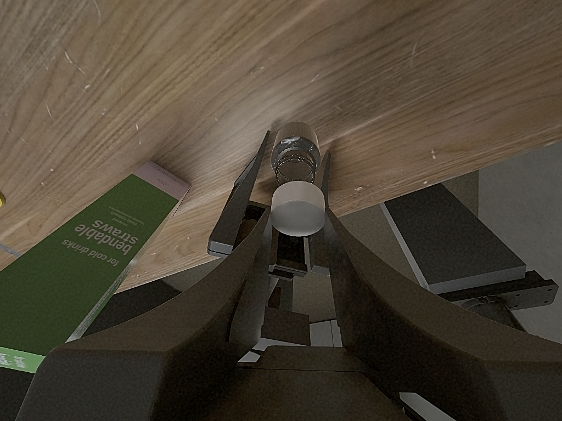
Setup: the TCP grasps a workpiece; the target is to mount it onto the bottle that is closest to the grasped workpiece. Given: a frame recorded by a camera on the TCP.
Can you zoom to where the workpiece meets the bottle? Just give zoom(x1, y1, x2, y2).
zoom(260, 130, 370, 240)
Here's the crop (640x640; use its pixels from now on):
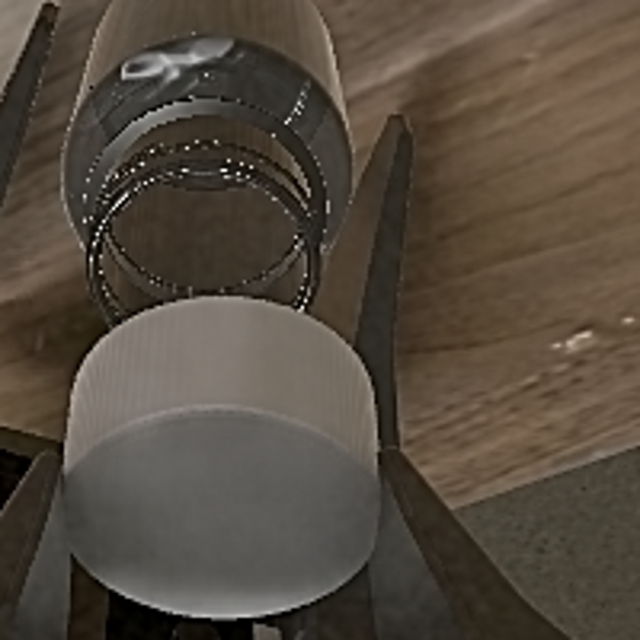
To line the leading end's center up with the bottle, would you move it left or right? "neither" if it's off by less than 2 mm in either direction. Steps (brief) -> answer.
Leading end at [221, 412], bottle at [202, 273]
Gap along the axis ≈ 27.7 mm
Pushed straight on, it lands at [222, 299]
Its miss has a component of 21.1 px right
Scale that way ≈ 7.1 px/mm
Offset = 21.1 / 7.1 = 3.0 mm
So: left
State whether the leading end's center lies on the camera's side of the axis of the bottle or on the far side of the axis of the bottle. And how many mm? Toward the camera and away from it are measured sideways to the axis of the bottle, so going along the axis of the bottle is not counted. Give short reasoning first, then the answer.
Leading end at [221, 412], bottle at [202, 273]
Gap along the axis ≈ 27.7 mm
Pushed straight on, it lands at [222, 299]
Its miss has a component of 26.4 px away from the camera
Scale that way ≈ 6.21 px/mm
Offset = 26.4 / 6.21 = 4.3 mm
So: 4.3 mm to the far side
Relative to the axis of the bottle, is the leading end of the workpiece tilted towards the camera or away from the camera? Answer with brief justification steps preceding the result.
If it were straight, the workpiece would be seen about 35° from end-on
It's seen about 44° from end-on
Its back end leans 44 - 35 = 9° away from the camera, so its leading end points towards the camera
So: towards
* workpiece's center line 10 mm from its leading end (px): [219, 471]
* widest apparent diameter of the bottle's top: 237 px
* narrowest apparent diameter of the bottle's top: 208 px
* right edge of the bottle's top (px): [322, 275]
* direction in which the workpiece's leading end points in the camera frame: [0.07, -0.73, 0.68]
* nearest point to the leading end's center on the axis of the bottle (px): [197, 383]
